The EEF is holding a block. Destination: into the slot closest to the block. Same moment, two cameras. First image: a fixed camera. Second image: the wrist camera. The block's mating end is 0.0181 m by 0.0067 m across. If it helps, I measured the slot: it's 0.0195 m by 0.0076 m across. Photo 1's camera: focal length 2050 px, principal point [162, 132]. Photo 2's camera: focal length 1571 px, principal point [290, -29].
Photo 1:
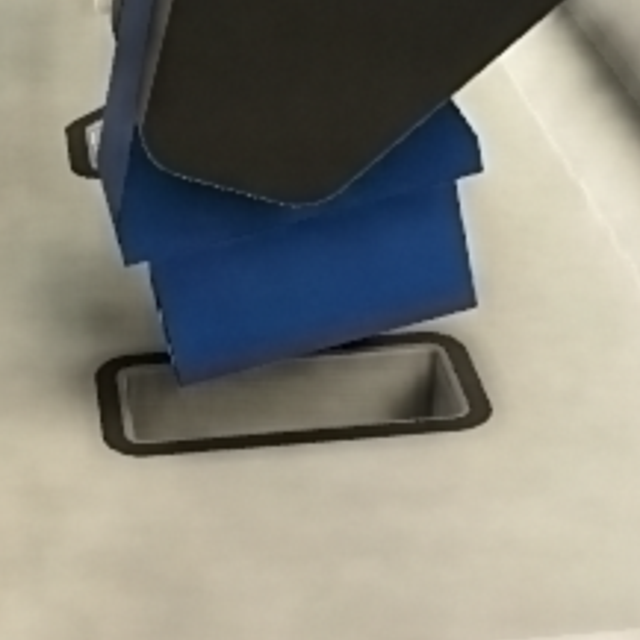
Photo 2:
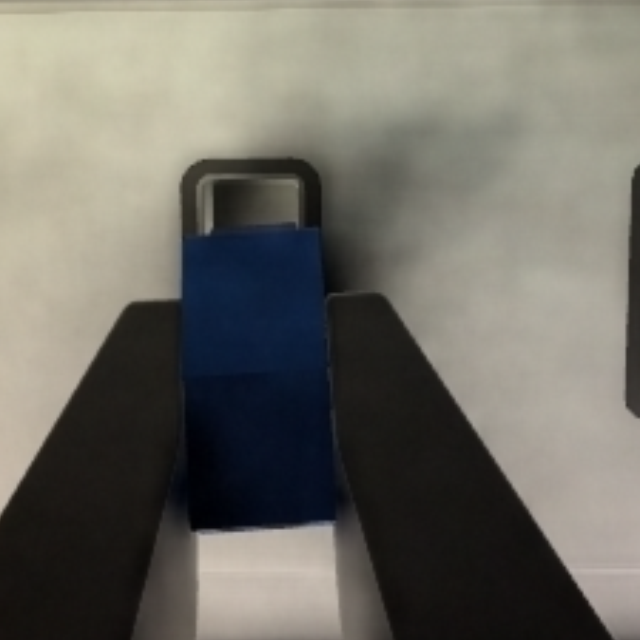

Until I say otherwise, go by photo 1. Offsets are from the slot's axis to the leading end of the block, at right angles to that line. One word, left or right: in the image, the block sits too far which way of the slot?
right
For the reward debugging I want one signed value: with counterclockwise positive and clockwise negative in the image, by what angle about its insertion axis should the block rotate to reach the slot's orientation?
-3°
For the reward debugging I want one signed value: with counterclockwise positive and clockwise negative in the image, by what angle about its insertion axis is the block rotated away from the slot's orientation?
3°
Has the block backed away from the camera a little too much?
Yes
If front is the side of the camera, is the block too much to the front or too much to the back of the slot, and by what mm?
Too much to the back, 1.0 mm.
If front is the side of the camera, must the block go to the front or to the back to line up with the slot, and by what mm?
To the front, 1.0 mm.
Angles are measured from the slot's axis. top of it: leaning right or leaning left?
left
